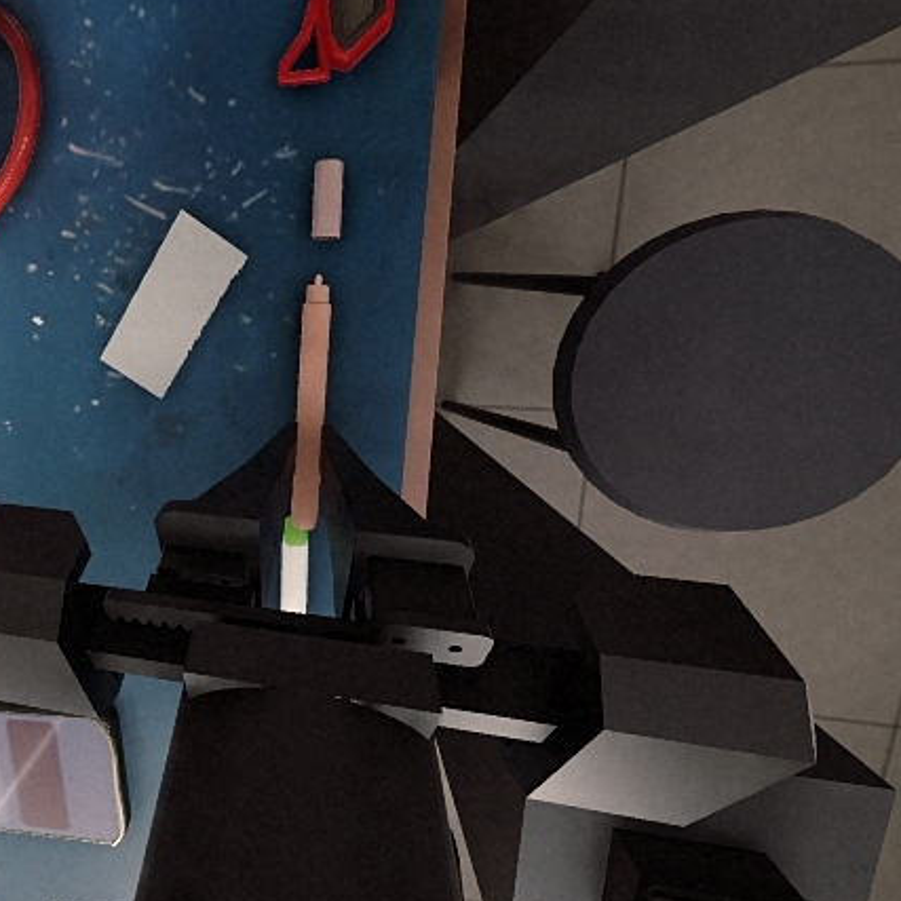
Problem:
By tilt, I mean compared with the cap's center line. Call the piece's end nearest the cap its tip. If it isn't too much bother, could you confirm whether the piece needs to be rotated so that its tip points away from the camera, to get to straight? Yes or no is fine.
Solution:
No
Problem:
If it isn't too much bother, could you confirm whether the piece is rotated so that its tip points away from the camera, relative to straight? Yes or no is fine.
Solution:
Yes
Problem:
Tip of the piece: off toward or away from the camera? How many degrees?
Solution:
Away, 7°
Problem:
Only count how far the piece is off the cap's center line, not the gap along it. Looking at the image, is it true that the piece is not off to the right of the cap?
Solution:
Yes
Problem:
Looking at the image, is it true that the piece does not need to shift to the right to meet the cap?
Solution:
No
